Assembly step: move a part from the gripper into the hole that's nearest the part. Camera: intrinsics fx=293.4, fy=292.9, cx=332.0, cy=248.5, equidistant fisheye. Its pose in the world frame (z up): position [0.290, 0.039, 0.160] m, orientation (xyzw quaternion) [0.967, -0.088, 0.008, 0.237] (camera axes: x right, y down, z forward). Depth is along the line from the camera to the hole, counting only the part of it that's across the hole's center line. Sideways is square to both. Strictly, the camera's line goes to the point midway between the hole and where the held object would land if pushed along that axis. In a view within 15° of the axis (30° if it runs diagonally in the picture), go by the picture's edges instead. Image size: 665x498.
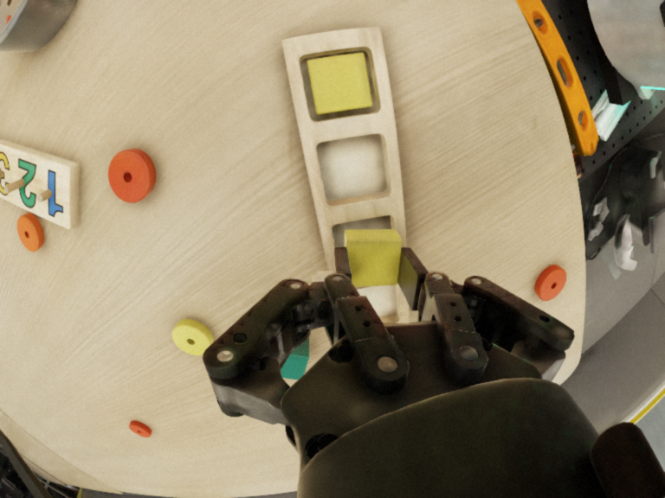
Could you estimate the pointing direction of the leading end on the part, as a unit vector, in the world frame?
[0.00, -0.06, -1.00]
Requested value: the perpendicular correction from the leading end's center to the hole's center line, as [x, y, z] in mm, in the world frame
[-1.0, 0.8, 0.0]
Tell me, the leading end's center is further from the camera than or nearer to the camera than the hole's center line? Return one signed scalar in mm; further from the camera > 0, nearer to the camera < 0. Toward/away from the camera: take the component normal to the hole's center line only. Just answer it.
1
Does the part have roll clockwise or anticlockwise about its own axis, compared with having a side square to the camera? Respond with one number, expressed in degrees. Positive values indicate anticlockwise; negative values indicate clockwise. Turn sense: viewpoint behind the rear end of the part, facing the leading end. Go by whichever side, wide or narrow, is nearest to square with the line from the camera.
-22.7
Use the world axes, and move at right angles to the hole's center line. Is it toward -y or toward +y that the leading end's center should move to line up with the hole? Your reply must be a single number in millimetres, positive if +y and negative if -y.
1
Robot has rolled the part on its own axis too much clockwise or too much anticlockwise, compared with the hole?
clockwise
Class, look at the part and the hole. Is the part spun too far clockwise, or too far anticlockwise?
clockwise
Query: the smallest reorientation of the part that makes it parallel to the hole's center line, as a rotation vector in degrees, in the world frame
[3, 0, 0]
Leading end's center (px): (369, 252)
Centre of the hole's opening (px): (366, 247)
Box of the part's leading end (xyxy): [343, 228, 395, 274]
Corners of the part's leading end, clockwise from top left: (344, 229), (395, 228), (391, 273), (343, 274)
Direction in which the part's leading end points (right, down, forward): [-0.05, -0.41, 0.91]
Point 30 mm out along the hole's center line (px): (374, 272)
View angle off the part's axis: 26.6°
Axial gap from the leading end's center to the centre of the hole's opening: 5 mm
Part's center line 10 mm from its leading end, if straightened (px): (371, 259)
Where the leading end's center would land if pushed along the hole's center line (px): (367, 248)
